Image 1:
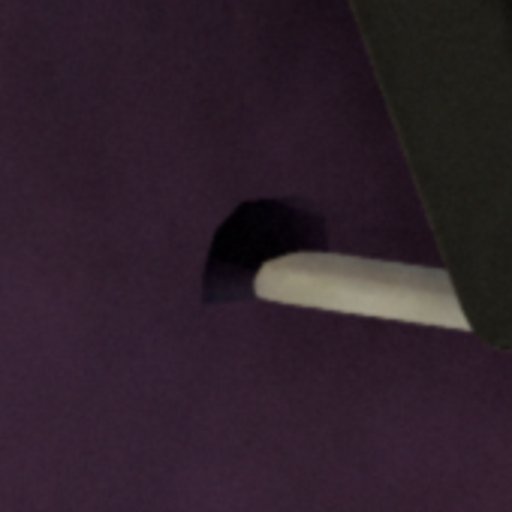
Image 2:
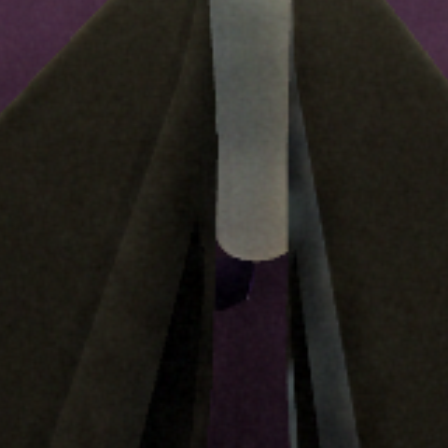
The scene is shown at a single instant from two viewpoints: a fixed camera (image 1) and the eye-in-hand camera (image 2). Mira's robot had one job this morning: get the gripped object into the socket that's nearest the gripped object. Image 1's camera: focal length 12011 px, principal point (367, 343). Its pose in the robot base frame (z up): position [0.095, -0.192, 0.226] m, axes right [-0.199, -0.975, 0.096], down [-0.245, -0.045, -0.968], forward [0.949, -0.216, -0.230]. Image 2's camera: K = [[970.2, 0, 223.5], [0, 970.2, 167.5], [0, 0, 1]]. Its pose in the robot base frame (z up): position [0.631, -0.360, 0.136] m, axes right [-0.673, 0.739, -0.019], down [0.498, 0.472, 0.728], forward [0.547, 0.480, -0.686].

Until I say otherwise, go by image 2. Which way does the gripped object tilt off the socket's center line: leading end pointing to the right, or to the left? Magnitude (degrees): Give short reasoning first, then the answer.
Leading end at (256, 258)
20 mm back along its center line: (250, 81)
If it were straight, that would be at (291, 63)
The difference has a component of 37.9 px to the left
At about 15.96 px/mm, that's 37.9 / 15.96 = 2.4 mm
Its rear end leans asin(2.4 / 20) = 7° that way, so its leading end points to the right
Final answer: 7° right

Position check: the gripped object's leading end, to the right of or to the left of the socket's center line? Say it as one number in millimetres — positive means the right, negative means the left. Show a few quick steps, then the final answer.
Leading end at (256, 258), socket at (196, 280)
Gap along the axis ≈ 3.8 mm
Pushed straight in, it lands at (250, 286)
Its miss has a component of 55.0 px to the right
Scale that way ≈ 12.35 px/mm
Offset = 55.0 / 12.35 = 4.5 mm
Final answer: 4.5

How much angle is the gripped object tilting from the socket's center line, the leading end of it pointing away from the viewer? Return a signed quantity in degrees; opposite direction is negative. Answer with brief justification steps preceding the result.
Leading end at (256, 258)
20 mm back along its center line: (250, 81)
If it were straight, that would be at (291, 63)
The difference has a component of 20.0 px toward the viewer
At about 10.44 px/mm, that's 20.0 / 10.44 = 1.9 mm
Its rear end leans asin(1.9 / 20) = 5° that way, so its leading end points away from the viewer
Final answer: 5
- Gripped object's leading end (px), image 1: (265, 269)
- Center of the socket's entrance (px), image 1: (267, 248)
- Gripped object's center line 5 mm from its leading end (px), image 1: (347, 281)
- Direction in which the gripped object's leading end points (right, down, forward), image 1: [-0.83, -0.12, 0.54]
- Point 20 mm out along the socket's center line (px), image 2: (216, 99)
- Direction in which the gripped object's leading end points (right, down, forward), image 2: [0.04, 0.62, 0.78]
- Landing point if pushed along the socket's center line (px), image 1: (210, 253)
